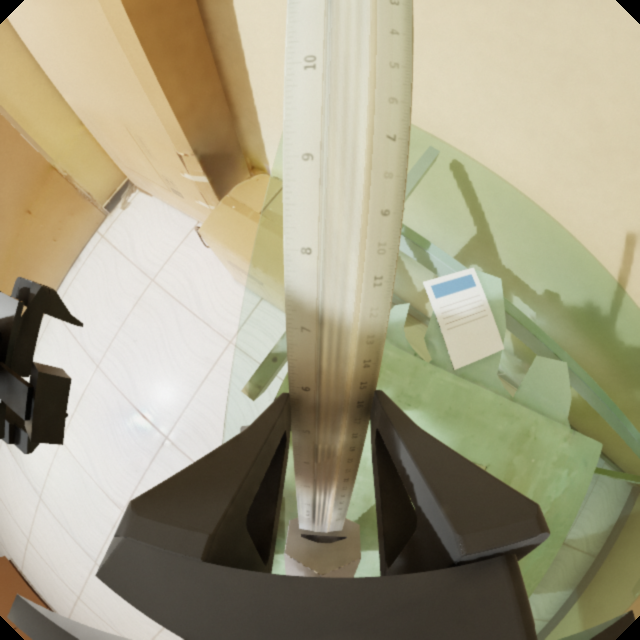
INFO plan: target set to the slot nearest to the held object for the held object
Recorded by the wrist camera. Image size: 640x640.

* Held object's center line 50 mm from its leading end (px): (322, 505)
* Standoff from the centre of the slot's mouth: 14.7 mm
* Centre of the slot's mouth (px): (323, 539)
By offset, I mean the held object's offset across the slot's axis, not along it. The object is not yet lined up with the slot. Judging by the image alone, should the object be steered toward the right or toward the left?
Toward the right
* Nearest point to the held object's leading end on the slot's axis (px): (324, 530)
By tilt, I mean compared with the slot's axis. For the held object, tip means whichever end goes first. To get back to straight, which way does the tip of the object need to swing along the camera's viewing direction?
Toward the camera
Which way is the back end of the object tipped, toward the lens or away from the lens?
Toward the lens
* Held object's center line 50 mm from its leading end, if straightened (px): (325, 491)
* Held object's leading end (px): (320, 530)
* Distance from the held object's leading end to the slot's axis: 3.2 mm
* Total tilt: 12 degrees
